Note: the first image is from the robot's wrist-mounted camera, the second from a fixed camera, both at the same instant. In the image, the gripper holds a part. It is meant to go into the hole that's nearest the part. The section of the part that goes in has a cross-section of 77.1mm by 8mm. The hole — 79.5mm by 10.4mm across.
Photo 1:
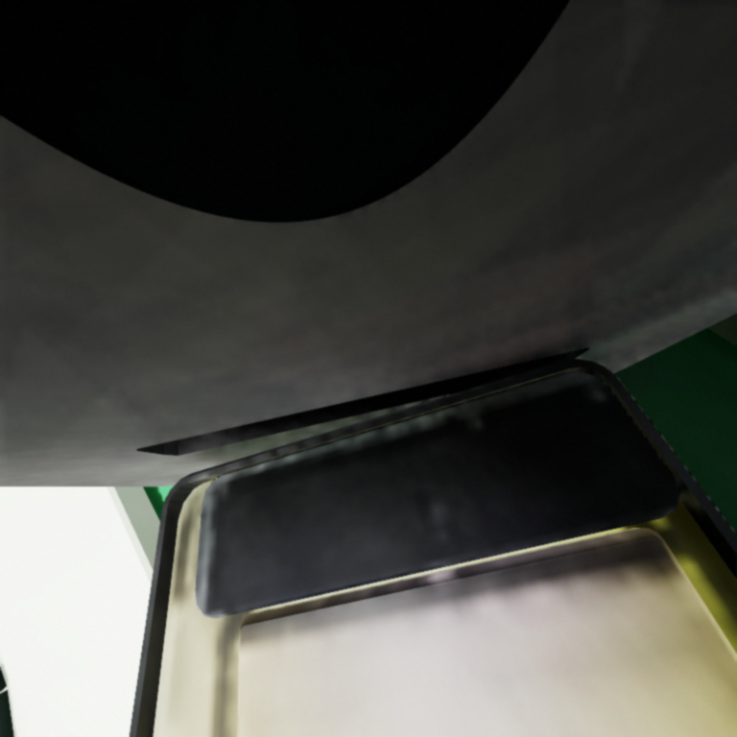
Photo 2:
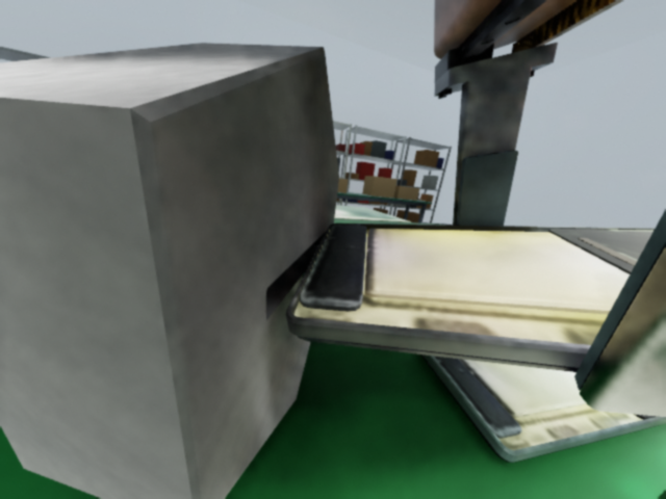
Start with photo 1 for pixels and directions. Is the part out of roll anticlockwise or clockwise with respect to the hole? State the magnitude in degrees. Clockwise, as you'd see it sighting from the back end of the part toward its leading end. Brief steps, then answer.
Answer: Across its leading end, its midline runs from (188, 480) to (578, 363)
Matched to the hole, that would run from (159, 475) to (560, 381)
So it's rolled about 11° anticlockwise
Answer: 11 degrees anticlockwise
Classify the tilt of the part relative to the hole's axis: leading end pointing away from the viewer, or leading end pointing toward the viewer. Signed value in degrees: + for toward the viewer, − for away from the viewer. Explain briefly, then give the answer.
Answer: Leading end at (365, 427)
30 mm back along its center line: (413, 651)
If it were straight, that would be at (410, 639)
The difference has a component of 15.2 px toward the viewer
At about 3.95 px/mm, that's 15.2 / 3.95 = 3.8 mm
Its back end leans asin(3.8 / 30) = 7° that way, so its leading end points away from the viewer
Answer: -7
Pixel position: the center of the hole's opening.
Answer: (370, 405)
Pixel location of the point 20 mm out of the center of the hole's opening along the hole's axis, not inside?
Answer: (397, 525)
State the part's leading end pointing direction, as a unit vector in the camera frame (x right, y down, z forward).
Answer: [-0.21, -0.84, 0.50]
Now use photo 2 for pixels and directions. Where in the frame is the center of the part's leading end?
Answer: (314, 261)
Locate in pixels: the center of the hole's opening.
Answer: (307, 258)
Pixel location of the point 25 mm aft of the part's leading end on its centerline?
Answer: (372, 264)
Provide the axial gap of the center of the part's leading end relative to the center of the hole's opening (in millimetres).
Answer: 3.8
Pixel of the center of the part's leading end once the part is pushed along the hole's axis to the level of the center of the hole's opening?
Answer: (306, 259)
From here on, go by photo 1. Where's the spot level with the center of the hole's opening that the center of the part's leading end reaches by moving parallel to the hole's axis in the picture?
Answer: (361, 407)
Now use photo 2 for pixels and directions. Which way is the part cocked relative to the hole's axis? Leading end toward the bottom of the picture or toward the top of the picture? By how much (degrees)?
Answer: 7 degrees down
